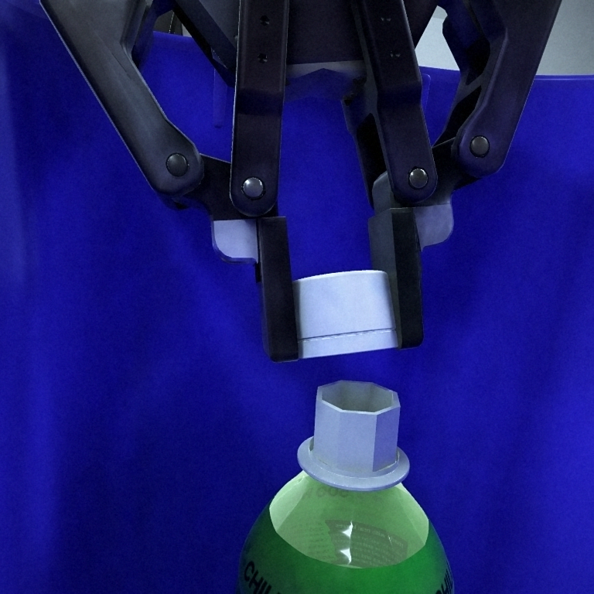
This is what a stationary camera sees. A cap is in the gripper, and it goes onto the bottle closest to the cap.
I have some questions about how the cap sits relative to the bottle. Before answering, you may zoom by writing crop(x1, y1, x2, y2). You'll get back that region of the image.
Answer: crop(210, 240, 440, 470)
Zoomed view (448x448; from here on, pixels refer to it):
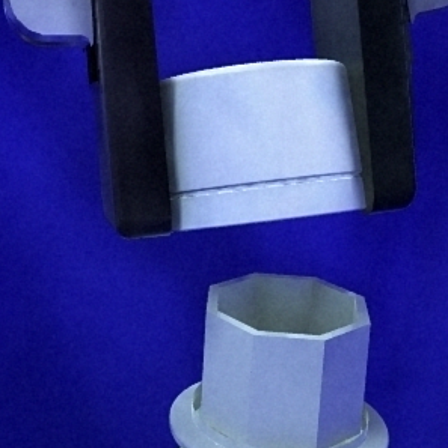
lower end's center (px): (260, 221)
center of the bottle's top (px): (287, 304)
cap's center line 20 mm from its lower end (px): (242, 82)
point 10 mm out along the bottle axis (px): (291, 238)
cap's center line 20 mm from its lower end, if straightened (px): (269, 83)
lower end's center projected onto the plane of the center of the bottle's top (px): (255, 304)
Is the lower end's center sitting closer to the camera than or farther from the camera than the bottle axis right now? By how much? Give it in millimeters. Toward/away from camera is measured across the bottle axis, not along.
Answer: closer, 1.3 mm
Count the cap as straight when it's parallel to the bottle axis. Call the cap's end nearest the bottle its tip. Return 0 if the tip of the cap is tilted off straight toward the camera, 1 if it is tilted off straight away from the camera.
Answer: 0
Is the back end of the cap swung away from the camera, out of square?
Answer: Yes
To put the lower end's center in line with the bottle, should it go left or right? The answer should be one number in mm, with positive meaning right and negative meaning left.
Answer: +4.6
